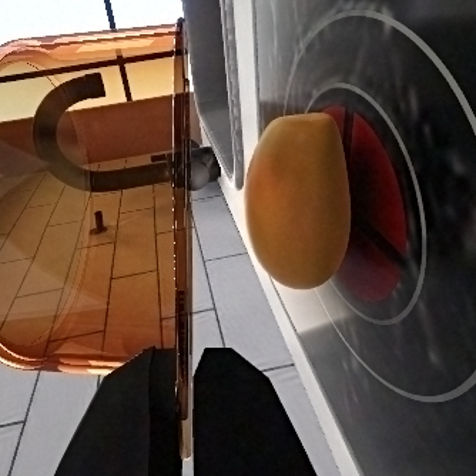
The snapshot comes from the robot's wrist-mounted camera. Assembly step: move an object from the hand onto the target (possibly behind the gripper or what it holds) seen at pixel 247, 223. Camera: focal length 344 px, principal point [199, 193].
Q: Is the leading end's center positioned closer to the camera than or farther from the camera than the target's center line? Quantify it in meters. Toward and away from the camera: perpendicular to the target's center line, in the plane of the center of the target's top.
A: 0.0012 m farther
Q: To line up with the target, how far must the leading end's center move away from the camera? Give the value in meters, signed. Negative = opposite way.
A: -0.0012
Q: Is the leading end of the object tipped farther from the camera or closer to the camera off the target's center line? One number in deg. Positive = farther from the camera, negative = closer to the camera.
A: -2
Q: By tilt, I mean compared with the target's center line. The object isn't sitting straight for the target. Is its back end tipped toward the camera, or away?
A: Away
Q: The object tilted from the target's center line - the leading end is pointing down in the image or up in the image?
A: down
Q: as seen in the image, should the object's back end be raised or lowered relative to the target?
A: it should be lowered.
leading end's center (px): [190, 199]
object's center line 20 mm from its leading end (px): [113, 201]
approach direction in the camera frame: [0.98, -0.18, 0.06]
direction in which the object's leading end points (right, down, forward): [1.00, -0.02, 0.01]
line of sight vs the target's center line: 80°
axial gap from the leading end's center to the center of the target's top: 0.0135 m
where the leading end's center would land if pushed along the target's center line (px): [240, 190]
